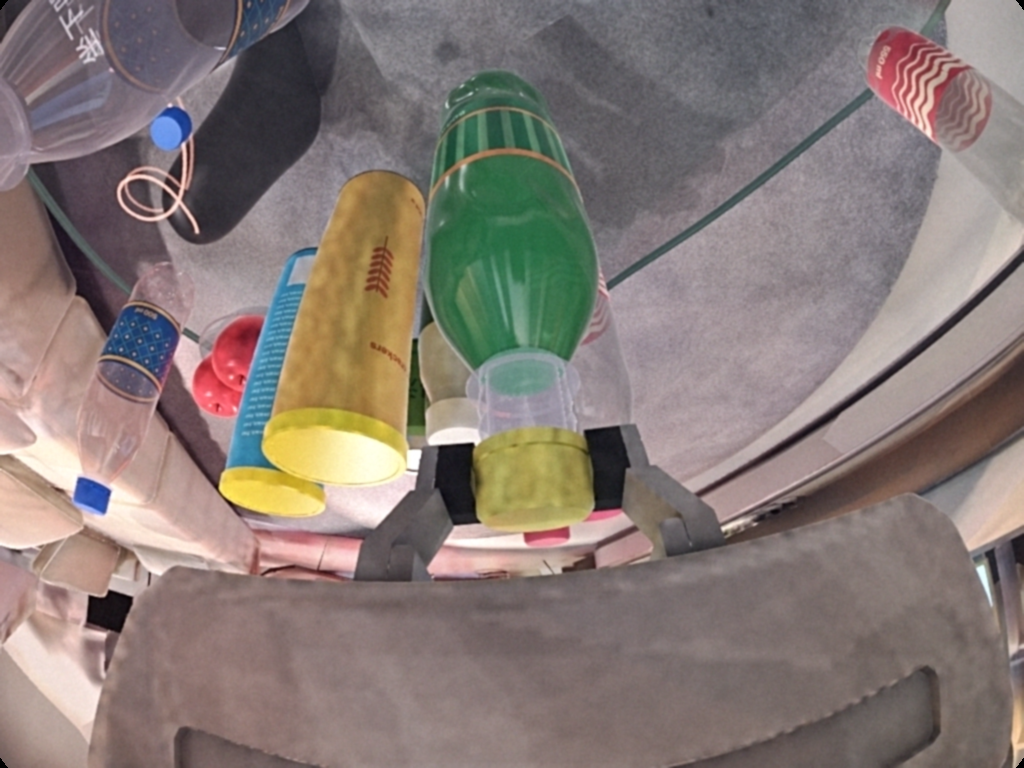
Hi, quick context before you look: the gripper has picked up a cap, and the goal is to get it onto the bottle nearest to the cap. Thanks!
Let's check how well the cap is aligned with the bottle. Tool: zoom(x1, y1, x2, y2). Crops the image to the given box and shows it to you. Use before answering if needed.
zoom(450, 380, 620, 550)
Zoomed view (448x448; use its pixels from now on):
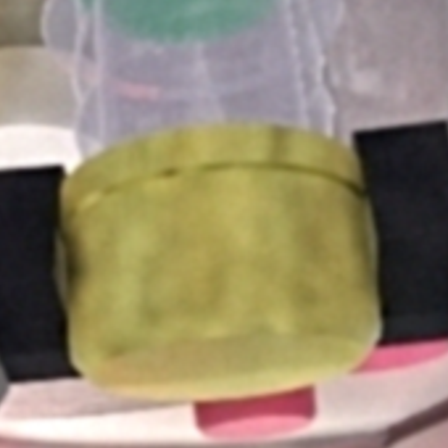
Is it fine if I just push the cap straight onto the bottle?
Yes. It's lined up and straight, so guide it straight on.
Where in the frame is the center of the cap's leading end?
(211, 188)
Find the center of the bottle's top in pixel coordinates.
(208, 169)
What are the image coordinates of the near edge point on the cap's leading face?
(205, 124)
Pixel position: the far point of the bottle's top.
(212, 216)
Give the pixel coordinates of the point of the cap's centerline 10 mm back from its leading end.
(220, 280)
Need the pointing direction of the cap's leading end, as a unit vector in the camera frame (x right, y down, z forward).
[-0.07, -0.85, 0.52]
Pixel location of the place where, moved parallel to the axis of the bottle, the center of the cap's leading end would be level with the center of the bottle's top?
(210, 175)
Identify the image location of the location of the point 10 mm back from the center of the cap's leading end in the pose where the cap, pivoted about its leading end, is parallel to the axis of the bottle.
(220, 279)
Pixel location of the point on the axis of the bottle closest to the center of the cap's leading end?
(209, 182)
